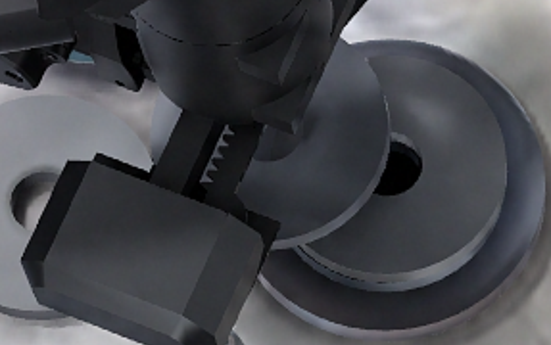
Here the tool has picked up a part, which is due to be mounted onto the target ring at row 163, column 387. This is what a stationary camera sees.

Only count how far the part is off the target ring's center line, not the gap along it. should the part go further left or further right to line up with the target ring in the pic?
further right

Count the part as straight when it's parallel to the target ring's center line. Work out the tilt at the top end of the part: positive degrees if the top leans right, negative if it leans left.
-5°

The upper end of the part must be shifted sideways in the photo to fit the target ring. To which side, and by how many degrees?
Right, 5°

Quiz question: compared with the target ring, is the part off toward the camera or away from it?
Away from it

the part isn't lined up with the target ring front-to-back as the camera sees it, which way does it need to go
forward, toward the camera
